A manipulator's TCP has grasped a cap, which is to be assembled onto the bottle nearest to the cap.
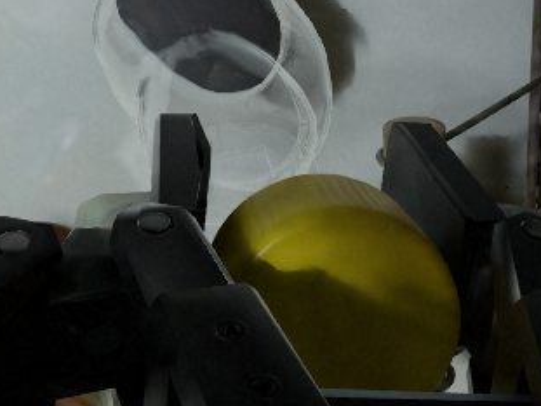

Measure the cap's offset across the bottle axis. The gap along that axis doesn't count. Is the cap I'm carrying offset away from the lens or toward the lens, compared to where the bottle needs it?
It's offset toward the lens.
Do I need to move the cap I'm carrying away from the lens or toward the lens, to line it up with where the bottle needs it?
I need to move it away from the lens.
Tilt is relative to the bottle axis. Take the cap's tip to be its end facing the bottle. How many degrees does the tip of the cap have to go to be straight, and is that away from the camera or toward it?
12.7°, toward the camera
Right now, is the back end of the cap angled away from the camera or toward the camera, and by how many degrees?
Toward the camera, 12.7 degrees
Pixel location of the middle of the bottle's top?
x=255, y=245
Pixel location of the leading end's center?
x=315, y=281
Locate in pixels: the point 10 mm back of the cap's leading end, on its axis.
x=330, y=309
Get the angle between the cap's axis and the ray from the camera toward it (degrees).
25.4
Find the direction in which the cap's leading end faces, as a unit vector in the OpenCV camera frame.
[-0.03, -0.18, 0.98]
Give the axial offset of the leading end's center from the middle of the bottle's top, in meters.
0.031
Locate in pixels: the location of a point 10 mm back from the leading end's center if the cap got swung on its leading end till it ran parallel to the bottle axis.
x=329, y=323
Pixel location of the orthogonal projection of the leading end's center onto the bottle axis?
x=284, y=354
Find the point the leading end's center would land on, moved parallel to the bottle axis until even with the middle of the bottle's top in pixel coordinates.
x=280, y=181
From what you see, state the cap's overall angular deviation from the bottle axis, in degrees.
13.2
